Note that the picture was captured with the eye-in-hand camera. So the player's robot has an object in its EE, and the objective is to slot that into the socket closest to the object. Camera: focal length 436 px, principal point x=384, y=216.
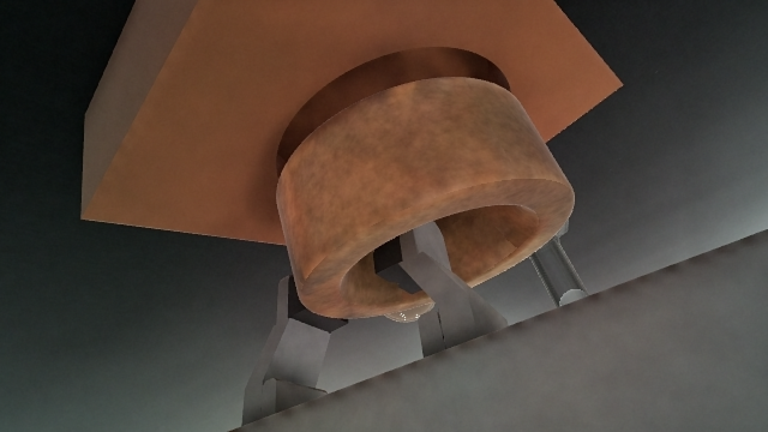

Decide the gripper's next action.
Move the object 1.3 mm right and 4.3 mm away from the camera. Then push it straight in.
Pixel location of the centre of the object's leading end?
x=403, y=173
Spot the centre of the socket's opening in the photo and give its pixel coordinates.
x=398, y=150
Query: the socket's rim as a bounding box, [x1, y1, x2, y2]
[276, 46, 511, 218]
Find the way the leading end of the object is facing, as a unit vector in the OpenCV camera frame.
[-0.30, -0.84, 0.45]
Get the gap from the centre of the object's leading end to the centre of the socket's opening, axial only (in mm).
11.8 mm
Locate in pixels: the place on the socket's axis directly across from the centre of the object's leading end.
x=410, y=178
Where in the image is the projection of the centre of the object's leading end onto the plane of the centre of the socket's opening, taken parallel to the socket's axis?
x=391, y=144
